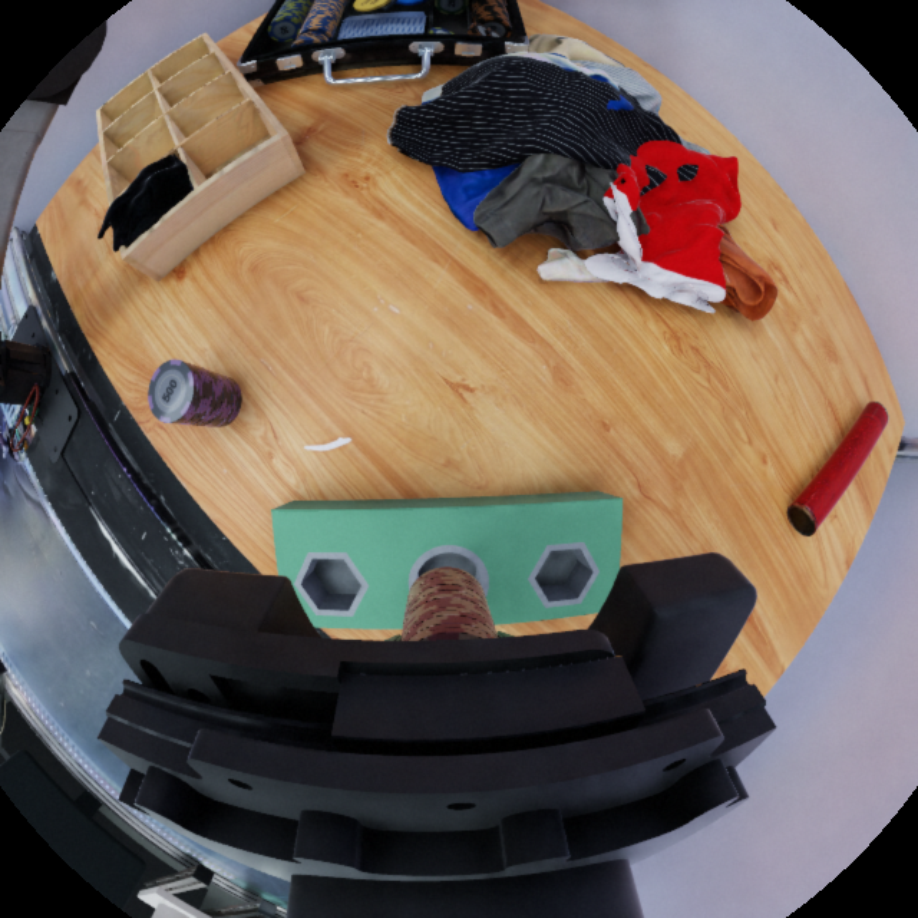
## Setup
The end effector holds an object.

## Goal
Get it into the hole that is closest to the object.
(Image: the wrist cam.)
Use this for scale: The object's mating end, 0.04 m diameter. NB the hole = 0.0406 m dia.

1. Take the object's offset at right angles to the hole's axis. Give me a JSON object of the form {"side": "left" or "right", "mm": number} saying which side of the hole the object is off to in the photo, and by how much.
{"side": "left", "mm": 2.6}

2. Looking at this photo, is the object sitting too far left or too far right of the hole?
It's sitting too far left.

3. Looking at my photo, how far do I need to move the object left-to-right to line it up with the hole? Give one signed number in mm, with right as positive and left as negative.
+2.6 mm

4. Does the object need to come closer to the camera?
No.
